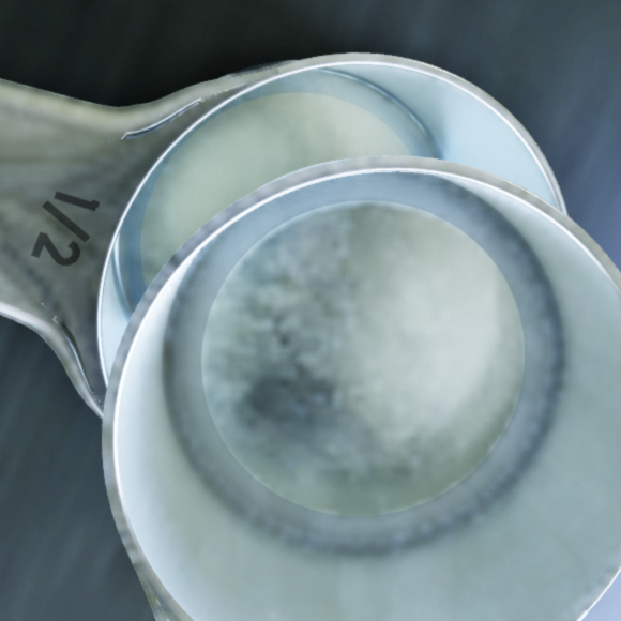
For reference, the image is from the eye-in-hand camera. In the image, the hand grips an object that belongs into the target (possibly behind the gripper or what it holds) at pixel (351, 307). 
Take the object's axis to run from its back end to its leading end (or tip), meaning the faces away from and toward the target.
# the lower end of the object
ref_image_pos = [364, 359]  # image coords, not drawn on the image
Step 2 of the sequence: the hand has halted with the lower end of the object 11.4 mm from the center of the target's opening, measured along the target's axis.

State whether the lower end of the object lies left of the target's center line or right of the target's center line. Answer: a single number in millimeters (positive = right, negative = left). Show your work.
Leading end at [364, 359], target at [351, 307]
Gap along the axis ≈ 11.4 mm
Pushed straight in, it lands at [338, 326]
Its miss has a component of 13.4 px left
Scale that way ≈ 6.69 px/mm
Offset = 13.4 / 6.69 = 2.0 mm
Answer: -2.0
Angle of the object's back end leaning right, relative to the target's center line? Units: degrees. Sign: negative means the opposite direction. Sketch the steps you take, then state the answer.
Leading end at [364, 359]
20 mm back along its center line: [383, 418]
If it were straight, that would be at [423, 432]
The difference has a component of 38.6 px left
At about 8.57 px/mm, that's 38.6 / 8.57 = 4.5 mm
Its back end leans asin(4.5 / 20) = 13° that way, so its leading end points right
Answer: -13
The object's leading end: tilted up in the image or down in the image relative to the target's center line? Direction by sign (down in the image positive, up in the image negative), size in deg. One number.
6
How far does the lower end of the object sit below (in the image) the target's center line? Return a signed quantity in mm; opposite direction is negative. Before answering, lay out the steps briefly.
Leading end at [364, 359], target at [351, 307]
Gap along the axis ≈ 11.4 mm
Pushed straight in, it lands at [338, 326]
Its miss has a component of 17.4 px down in the image
Scale that way ≈ 6.57 px/mm
Offset = 17.4 / 6.57 = 2.6 mm
Answer: 2.6
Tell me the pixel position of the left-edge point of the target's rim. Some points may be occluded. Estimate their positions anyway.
[100, 336]
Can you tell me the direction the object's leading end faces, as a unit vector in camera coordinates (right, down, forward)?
[-0.07, -0.10, 0.99]
